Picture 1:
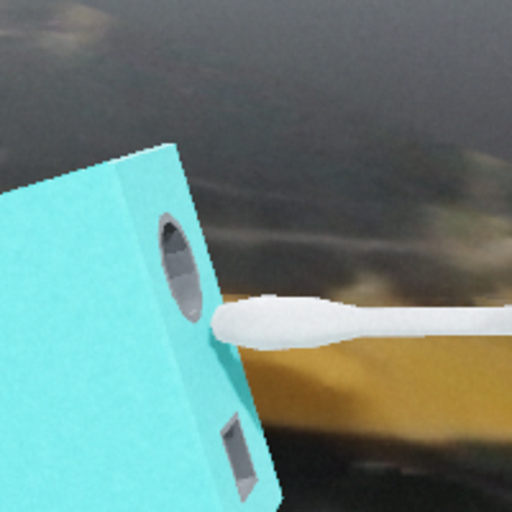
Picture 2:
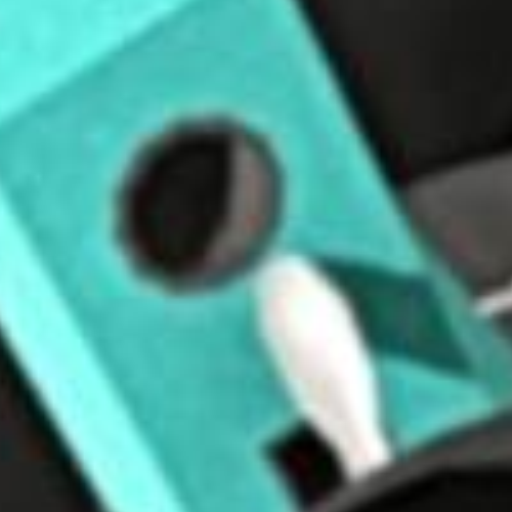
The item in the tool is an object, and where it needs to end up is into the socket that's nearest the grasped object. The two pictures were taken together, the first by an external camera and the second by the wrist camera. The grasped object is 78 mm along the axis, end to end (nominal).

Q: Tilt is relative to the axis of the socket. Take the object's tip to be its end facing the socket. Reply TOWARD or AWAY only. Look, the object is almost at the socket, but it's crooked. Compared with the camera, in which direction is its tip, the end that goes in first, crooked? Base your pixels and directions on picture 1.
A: AWAY

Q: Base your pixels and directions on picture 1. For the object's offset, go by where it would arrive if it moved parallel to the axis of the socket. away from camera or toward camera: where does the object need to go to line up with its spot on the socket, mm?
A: toward camera, 3 mm

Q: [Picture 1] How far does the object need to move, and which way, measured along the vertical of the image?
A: 6 mm toward the top

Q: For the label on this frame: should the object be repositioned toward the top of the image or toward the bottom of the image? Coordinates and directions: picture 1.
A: Top

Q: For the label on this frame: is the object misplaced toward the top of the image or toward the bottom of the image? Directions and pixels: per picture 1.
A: Bottom

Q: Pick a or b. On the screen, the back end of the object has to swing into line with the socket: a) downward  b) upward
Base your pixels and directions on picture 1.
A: b

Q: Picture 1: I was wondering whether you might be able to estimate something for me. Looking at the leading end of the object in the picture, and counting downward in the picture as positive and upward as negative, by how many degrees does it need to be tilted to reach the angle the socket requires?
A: +12°
